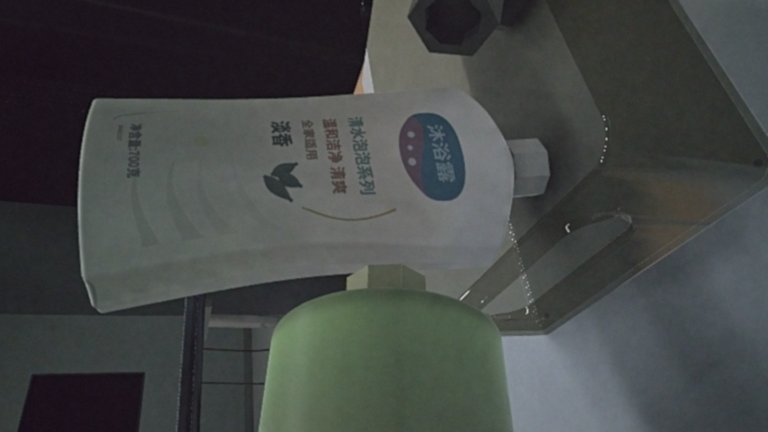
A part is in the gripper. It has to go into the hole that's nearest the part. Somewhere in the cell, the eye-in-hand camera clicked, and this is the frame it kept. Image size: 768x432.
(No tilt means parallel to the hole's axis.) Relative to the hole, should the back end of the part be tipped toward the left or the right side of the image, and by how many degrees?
Toward the left side, 12 degrees

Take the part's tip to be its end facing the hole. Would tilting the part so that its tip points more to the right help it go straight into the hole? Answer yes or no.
yes

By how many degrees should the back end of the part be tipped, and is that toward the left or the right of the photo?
12°, toward the left.

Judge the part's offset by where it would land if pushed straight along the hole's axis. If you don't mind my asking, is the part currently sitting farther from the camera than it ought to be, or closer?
farther

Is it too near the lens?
No

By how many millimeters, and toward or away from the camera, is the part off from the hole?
8 mm away from the camera.

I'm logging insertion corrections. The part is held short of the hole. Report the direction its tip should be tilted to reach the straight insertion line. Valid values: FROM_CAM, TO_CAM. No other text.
TO_CAM

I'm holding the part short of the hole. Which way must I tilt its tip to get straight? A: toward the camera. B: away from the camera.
A
